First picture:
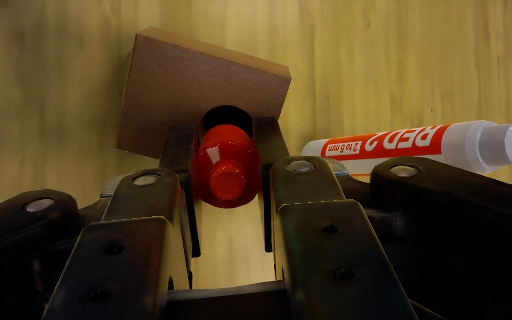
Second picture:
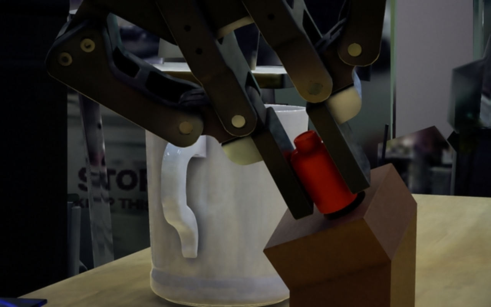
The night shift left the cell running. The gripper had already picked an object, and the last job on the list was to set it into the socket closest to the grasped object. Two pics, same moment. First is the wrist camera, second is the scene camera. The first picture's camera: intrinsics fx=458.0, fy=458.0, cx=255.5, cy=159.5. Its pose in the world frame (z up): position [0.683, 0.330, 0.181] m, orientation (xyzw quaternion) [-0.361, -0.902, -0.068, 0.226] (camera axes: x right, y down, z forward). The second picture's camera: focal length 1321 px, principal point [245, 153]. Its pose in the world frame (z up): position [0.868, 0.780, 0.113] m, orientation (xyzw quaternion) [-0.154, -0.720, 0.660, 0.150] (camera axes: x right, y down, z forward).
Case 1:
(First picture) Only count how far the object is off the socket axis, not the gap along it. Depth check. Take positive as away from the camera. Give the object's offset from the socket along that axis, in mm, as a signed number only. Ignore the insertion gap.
+4
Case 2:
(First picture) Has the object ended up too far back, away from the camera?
Yes
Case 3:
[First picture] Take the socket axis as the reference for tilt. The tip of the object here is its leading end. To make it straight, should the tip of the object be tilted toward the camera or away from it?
The tip should be tilted 4° toward the camera.
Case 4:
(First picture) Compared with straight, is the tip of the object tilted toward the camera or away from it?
The tip is tilted 4° away from the camera.
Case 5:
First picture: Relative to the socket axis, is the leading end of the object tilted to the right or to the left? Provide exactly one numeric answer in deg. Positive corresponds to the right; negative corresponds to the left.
-4
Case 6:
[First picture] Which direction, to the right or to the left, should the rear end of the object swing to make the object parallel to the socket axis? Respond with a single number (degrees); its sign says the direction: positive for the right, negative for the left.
-4
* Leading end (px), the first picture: [226, 149]
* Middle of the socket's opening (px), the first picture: [227, 133]
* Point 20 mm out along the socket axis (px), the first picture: [222, 157]
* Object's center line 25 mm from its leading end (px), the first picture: [227, 178]
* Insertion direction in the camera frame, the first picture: [0.01, -0.37, 0.93]
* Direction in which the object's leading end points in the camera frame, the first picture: [-0.07, -0.32, 0.95]
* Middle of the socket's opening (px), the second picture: [344, 204]
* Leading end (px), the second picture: [338, 202]
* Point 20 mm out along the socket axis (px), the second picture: [316, 161]
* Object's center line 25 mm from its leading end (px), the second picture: [308, 144]
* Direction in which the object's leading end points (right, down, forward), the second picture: [0.45, 0.85, 0.29]
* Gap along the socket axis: 3 mm
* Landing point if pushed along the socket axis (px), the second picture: [343, 209]
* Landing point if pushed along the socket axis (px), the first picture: [227, 145]
